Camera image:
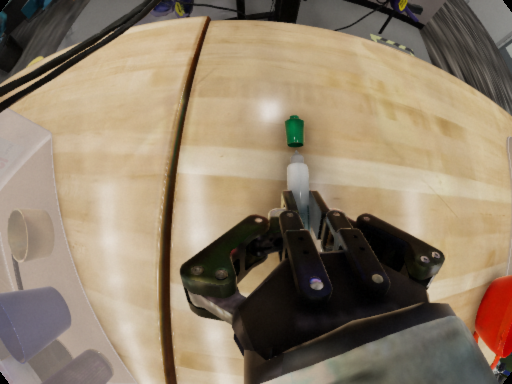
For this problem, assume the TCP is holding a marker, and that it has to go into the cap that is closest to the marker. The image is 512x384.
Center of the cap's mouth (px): (295, 144)
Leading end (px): (296, 150)
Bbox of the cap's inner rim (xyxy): [287, 142, 303, 147]
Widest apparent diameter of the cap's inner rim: 16 px
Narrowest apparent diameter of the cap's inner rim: 5 px
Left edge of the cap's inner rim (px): (287, 145)
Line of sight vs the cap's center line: 72°
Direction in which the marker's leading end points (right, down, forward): [0.01, -0.96, 0.29]
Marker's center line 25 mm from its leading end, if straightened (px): (296, 179)
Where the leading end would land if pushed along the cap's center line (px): (296, 144)
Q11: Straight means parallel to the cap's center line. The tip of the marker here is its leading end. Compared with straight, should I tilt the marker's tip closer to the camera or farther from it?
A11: Closer to the camera.
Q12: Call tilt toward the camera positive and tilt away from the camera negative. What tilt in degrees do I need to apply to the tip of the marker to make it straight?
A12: +11°
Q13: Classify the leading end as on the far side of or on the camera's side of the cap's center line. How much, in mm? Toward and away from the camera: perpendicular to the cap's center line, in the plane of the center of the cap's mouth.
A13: Unclear from this view: probably between 13.0 mm to the camera's side and 0.0 mm. I'd look again from closer, or from another side.
